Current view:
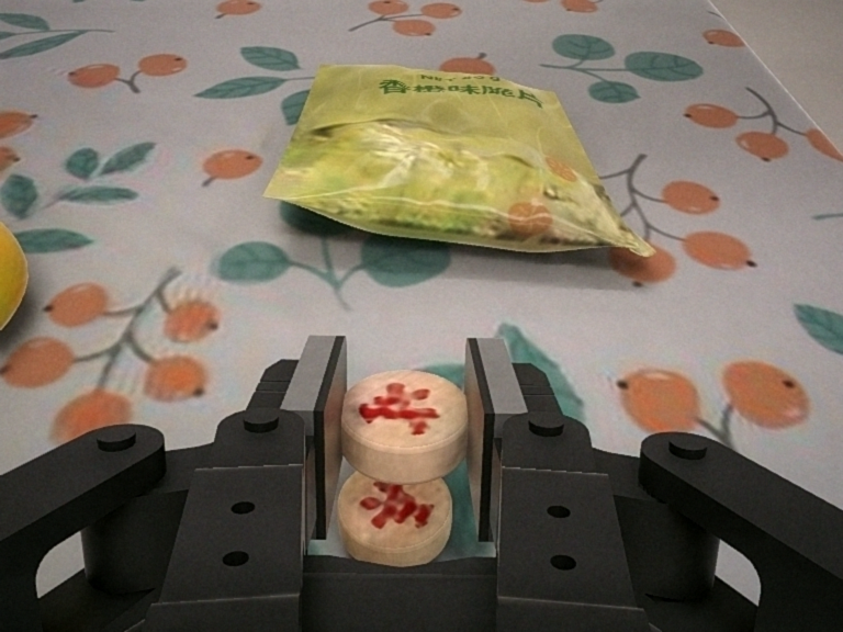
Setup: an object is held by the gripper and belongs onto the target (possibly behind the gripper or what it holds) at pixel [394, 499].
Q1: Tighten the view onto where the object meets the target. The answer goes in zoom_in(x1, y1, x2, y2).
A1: zoom_in(220, 312, 540, 632)
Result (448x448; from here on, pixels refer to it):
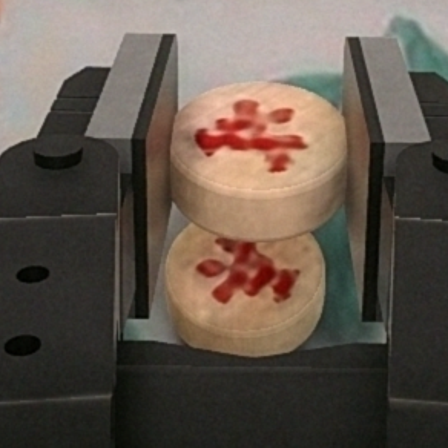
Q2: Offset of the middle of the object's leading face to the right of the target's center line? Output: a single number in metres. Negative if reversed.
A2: +0.0020
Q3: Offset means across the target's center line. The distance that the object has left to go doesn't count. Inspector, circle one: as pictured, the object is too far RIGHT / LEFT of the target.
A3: Right
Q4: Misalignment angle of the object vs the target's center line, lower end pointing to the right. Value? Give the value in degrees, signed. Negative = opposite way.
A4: 0
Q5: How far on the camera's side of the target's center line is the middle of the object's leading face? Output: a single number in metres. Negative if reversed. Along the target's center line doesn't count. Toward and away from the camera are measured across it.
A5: +0.0056
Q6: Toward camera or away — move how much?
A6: 5.6 mm away from the camera.
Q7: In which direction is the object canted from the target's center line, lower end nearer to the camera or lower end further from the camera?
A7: nearer
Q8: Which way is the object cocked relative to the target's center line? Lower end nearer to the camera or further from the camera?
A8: nearer
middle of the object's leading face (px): (258, 185)
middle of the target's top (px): (245, 263)
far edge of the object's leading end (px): (258, 131)
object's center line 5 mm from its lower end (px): (259, 156)
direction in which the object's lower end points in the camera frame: [-0.02, 0.86, 0.51]
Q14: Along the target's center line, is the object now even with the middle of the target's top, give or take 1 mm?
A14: no
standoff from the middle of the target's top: 0.0238 m
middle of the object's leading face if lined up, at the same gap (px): (244, 155)
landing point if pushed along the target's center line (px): (258, 292)
